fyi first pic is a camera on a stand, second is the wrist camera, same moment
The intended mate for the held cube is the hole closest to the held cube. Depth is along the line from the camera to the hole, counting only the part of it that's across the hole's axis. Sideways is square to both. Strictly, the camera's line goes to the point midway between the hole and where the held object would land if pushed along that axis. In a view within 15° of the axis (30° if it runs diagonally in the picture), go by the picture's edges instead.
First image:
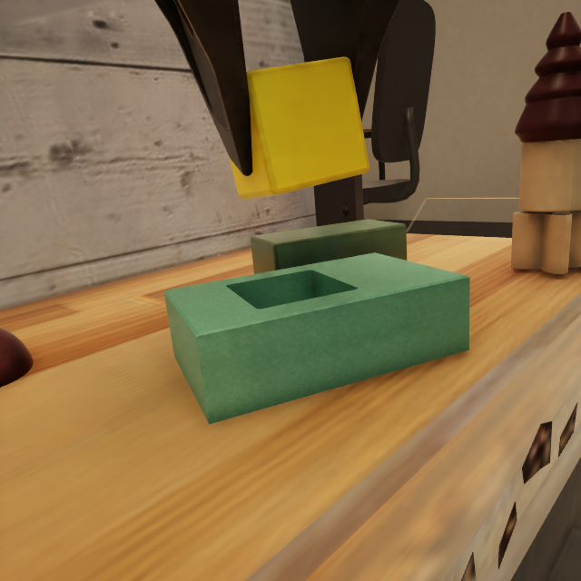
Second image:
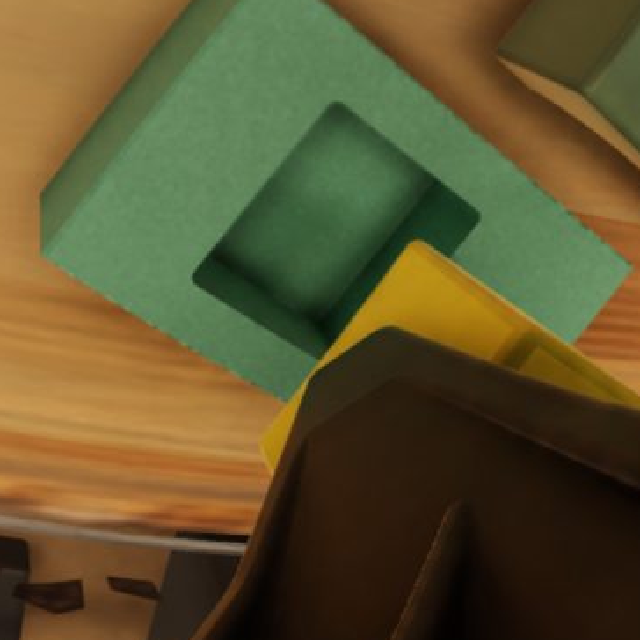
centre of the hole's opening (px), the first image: (288, 286)
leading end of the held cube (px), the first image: (301, 187)
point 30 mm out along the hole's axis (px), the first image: (278, 186)
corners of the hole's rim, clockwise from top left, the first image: (225, 285), (311, 269), (359, 288), (257, 309)
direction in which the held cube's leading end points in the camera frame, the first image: [0.22, 0.95, 0.23]
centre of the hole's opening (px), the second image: (342, 248)
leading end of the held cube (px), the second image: (424, 397)
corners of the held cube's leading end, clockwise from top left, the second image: (410, 232), (578, 350), (435, 535), (252, 441)
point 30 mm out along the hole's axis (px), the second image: (425, 351)
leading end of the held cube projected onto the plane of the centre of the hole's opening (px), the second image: (345, 290)
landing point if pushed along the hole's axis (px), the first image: (309, 287)

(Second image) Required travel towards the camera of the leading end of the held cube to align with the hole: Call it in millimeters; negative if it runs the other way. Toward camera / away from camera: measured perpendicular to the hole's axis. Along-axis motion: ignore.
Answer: 6.0

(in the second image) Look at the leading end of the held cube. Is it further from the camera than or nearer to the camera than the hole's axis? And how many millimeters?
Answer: 6.0 mm further

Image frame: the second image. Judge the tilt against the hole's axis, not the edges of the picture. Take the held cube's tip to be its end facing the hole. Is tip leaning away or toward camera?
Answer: away

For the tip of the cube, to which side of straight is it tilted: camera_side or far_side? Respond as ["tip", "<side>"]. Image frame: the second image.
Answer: ["tip", "far_side"]

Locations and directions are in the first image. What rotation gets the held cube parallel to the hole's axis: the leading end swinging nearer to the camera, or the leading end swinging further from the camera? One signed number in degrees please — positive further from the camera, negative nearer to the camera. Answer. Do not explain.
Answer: 1

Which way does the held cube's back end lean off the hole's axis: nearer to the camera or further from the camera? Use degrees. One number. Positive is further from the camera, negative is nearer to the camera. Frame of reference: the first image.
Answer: 1
